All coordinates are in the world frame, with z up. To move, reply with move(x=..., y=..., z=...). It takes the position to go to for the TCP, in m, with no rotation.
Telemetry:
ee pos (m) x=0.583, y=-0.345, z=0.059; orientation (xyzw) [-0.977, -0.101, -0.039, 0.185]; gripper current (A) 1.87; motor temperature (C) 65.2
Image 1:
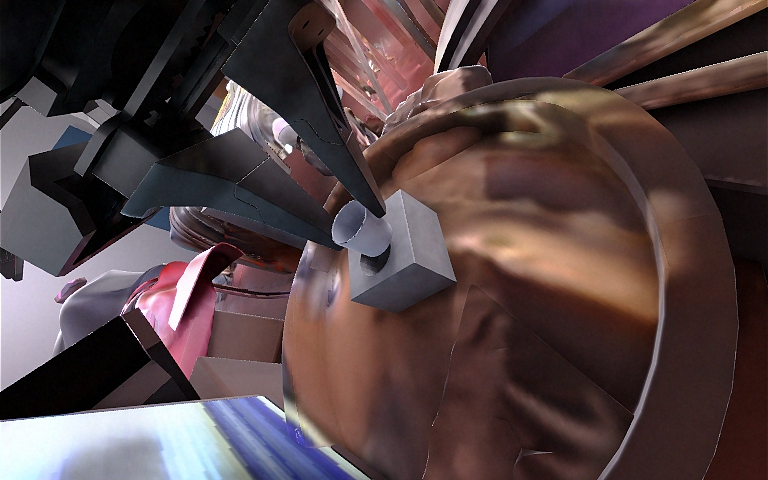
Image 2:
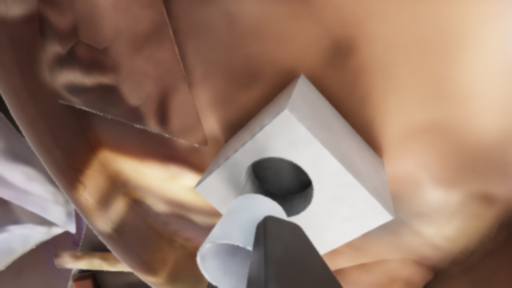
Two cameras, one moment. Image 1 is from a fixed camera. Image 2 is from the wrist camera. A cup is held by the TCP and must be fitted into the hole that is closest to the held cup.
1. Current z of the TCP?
0.059
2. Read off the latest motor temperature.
65.2 C
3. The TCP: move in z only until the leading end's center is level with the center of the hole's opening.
move(x=0.583, y=-0.345, z=0.054)
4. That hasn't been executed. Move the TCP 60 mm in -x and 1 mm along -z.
move(x=0.523, y=-0.345, z=0.058)
